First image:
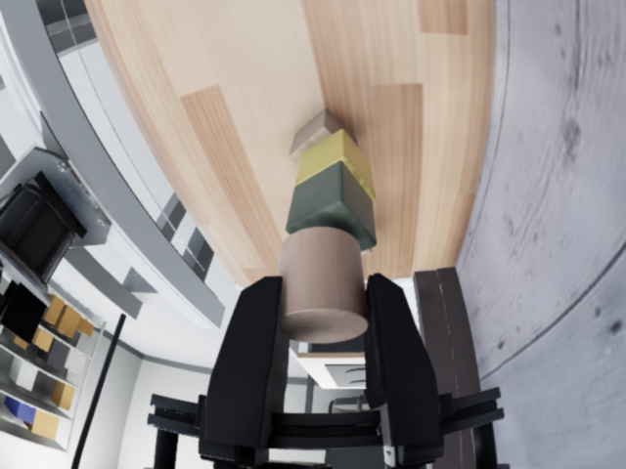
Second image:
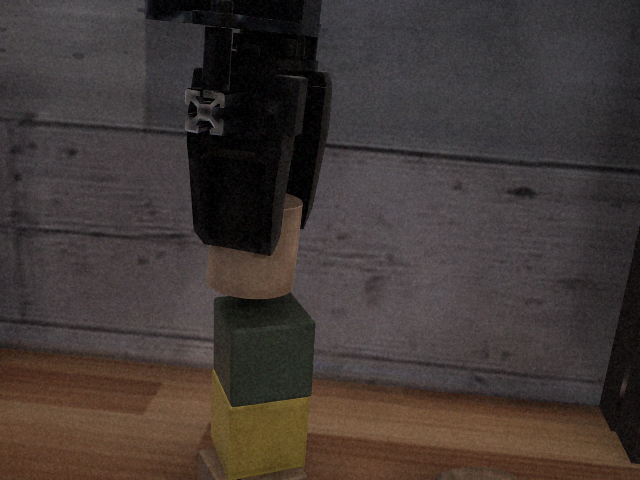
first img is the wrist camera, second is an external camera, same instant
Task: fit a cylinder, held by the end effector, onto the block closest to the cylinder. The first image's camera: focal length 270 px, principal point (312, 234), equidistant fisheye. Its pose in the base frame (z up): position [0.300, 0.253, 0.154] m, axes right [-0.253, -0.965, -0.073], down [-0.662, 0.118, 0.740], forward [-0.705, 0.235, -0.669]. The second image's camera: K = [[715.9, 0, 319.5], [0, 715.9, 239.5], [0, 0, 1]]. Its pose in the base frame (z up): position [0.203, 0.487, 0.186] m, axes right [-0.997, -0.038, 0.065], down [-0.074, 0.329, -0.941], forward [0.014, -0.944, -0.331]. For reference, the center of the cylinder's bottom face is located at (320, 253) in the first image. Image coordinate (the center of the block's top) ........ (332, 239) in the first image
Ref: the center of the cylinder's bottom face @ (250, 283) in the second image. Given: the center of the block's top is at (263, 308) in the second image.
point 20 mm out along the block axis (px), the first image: (330, 283)
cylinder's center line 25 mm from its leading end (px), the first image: (321, 318)
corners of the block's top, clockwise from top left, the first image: (282, 231), (341, 202), (379, 247), (325, 267)
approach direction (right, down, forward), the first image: [0.07, -0.74, 0.67]
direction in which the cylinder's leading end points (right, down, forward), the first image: [0.00, -0.76, 0.65]
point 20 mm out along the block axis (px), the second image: (266, 252)
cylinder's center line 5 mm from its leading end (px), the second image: (251, 268)
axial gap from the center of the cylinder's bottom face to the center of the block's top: 10.0 mm
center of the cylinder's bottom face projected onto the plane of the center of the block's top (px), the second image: (249, 311)
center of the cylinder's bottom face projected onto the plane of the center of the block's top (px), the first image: (321, 232)

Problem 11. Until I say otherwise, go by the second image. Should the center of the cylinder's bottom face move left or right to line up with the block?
right

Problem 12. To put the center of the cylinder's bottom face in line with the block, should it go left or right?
right

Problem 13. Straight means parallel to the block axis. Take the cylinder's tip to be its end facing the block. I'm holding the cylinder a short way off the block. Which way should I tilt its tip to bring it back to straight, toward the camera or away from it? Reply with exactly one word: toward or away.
away

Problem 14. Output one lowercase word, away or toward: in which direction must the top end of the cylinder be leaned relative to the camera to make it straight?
toward

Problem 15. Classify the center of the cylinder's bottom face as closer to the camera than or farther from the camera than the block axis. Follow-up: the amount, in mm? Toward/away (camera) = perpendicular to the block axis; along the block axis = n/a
closer, 2.7 mm

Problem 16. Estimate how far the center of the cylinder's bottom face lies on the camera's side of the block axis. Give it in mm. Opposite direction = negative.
2.7

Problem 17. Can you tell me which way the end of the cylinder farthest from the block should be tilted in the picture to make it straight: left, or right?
Left

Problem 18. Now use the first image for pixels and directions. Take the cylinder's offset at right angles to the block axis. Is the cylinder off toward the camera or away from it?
toward

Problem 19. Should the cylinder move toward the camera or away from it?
away

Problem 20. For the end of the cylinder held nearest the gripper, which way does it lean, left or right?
right

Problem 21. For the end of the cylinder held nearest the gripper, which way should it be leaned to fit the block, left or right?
left

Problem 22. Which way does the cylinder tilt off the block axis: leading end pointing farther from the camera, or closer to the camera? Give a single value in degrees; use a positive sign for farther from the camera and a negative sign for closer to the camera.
-1

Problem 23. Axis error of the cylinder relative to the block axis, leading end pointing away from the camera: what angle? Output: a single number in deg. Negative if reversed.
-1
